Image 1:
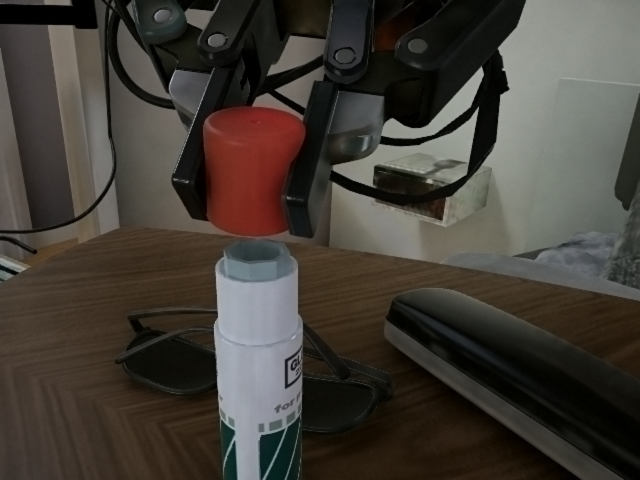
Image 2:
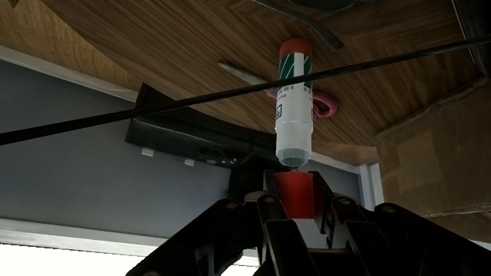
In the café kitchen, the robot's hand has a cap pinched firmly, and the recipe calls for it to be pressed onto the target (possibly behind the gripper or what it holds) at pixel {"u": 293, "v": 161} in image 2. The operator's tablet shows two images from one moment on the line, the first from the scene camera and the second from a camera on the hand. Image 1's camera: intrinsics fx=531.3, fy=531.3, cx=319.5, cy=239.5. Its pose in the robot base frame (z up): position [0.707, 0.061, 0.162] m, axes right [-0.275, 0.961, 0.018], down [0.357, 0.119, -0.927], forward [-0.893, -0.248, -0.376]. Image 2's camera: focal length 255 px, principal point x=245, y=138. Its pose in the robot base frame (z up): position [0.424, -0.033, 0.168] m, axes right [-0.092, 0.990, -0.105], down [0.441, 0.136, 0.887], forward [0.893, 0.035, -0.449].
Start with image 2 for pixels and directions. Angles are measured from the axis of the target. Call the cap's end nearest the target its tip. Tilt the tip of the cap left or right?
Right
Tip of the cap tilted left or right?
Left
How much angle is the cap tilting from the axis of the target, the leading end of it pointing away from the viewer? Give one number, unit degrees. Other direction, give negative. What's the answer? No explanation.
-10
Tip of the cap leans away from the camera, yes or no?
No
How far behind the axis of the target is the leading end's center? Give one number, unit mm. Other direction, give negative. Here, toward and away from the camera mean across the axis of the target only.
-2.4
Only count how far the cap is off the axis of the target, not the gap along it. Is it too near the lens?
Yes
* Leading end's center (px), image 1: x=254, y=212
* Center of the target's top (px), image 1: x=256, y=250
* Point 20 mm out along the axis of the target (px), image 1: x=254, y=181
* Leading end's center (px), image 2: x=291, y=175
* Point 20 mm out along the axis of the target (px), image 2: x=292, y=191
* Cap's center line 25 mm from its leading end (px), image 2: x=293, y=216
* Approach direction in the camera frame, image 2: [0.11, -0.89, 0.45]
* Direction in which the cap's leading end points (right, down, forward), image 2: [0.02, -0.95, 0.31]
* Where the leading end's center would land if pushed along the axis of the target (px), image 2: x=292, y=160
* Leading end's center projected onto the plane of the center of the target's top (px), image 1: x=255, y=246
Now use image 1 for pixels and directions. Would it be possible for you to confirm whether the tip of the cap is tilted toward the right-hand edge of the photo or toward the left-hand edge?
It is tilted toward the left-hand edge.
